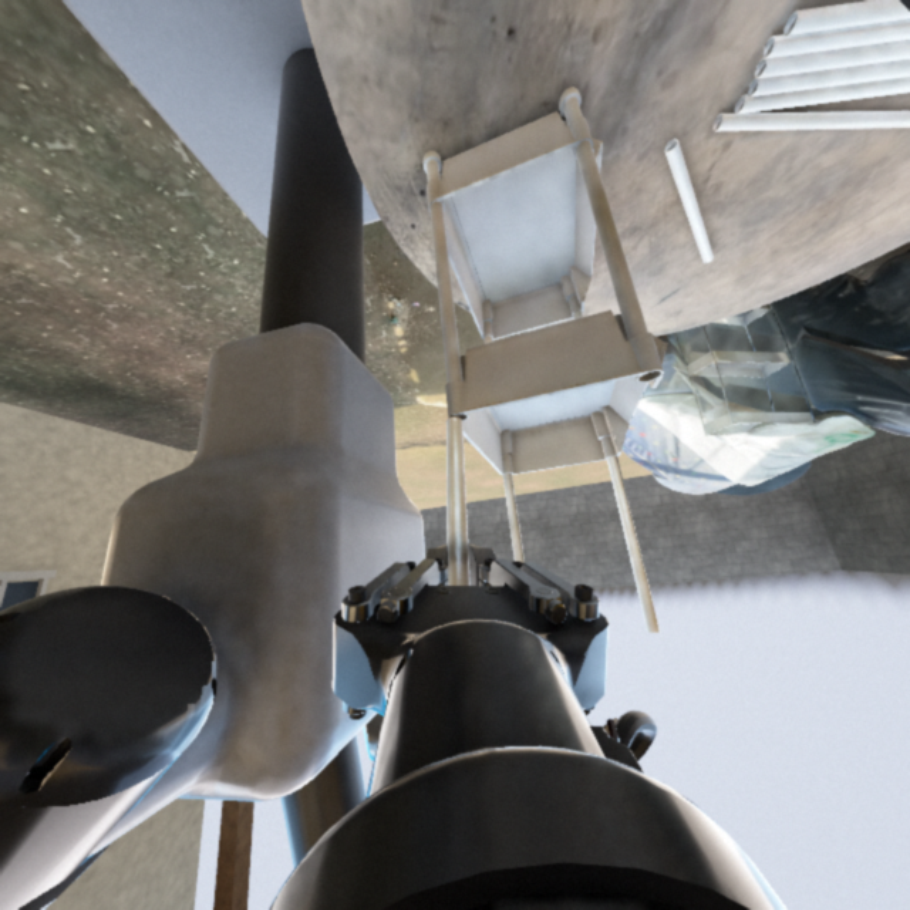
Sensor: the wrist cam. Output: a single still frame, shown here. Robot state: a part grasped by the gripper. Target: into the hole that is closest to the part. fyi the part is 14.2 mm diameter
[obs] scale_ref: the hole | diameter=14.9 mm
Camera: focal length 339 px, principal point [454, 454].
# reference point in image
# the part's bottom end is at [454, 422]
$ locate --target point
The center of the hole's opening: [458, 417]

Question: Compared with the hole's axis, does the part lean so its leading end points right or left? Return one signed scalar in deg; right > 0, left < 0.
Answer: 2.9
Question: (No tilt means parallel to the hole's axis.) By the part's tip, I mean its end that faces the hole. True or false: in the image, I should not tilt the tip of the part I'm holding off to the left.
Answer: False
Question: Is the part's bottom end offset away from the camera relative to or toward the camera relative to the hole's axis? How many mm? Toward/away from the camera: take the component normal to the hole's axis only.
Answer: Hard to tell from this view: somewhere between 3 mm toward and 11 mm away. I'd look again from closer, or from another side.
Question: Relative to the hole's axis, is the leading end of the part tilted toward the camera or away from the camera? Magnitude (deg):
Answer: 20.3° away
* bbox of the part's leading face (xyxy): [446, 416, 462, 427]
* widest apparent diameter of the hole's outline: 17 px
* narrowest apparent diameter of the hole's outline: 7 px
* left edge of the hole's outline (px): [450, 418]
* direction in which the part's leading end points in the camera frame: [-0.02, -0.80, 0.60]
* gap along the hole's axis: 4 mm
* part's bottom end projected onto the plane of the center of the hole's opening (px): [454, 417]
